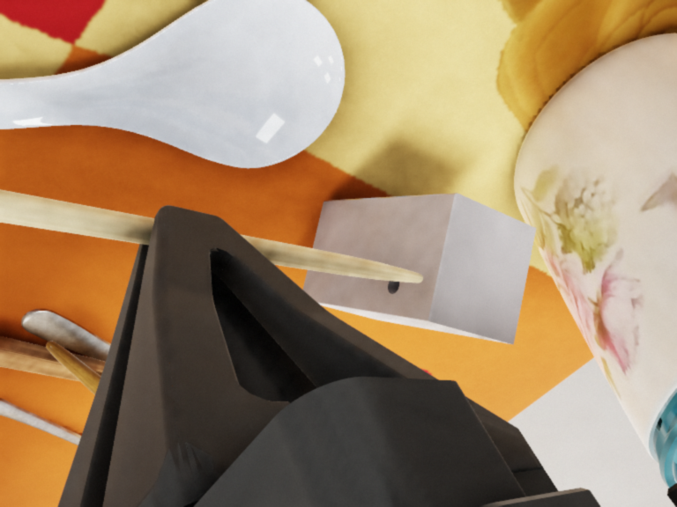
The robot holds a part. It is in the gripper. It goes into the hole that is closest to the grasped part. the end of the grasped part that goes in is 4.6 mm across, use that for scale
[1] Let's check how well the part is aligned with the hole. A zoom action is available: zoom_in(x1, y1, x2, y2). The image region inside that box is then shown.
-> zoom_in(350, 190, 490, 330)
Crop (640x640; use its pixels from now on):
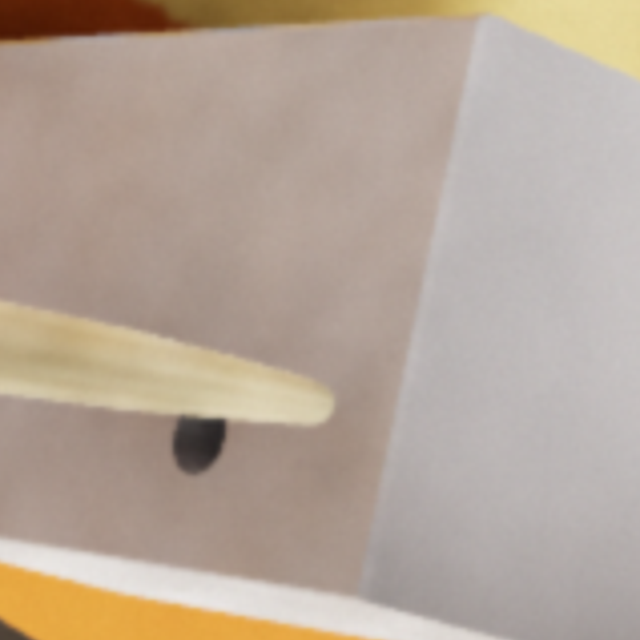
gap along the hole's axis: 2.9 mm

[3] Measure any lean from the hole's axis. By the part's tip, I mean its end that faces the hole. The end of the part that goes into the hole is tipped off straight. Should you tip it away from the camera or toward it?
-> toward
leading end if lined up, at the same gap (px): (167, 426)
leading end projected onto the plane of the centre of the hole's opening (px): (355, 414)
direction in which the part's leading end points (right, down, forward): [0.71, 0.13, 0.69]

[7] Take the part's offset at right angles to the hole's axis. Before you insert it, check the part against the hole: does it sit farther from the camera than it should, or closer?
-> Closer

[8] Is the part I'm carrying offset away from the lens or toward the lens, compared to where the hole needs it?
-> It's offset toward the lens.
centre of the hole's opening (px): (199, 436)

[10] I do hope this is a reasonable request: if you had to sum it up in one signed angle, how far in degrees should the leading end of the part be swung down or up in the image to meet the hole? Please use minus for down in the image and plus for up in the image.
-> -5°

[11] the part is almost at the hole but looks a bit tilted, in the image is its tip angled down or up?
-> its tip is angled up.
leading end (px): (322, 404)
